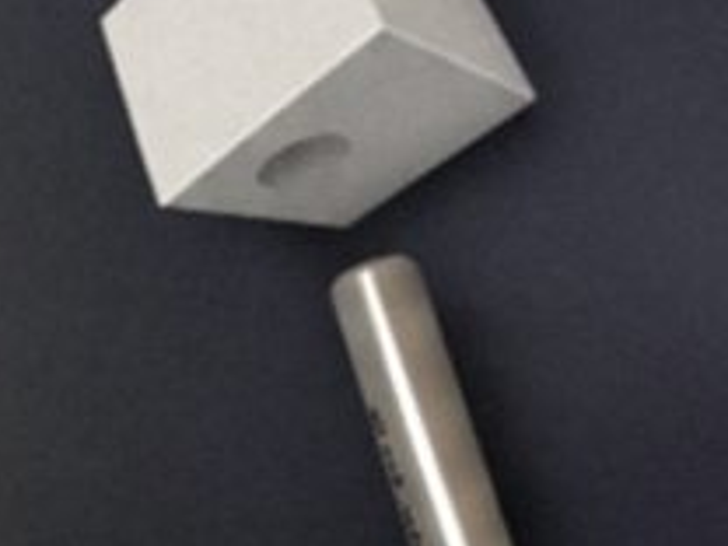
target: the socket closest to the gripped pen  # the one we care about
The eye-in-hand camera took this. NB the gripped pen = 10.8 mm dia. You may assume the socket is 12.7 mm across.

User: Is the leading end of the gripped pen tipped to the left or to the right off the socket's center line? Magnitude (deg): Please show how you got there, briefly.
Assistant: Leading end at x=372, y=272
30 mm back along its center line: x=451, y=515
If it were straight, that would be at x=471, y=507
The difference has a component of 21.0 px to the left
At about 8.88 px/mm, that's 21.0 / 8.88 = 2.4 mm
Its tail end leans asin(2.4 / 30) = 5° that way, so its leading end points to the right
Final answer: 5° right

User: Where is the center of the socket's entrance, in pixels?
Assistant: x=304, y=162

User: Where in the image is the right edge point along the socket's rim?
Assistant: x=351, y=142

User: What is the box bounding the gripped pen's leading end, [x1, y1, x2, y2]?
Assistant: [328, 253, 414, 290]

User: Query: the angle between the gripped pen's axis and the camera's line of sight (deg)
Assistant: 74
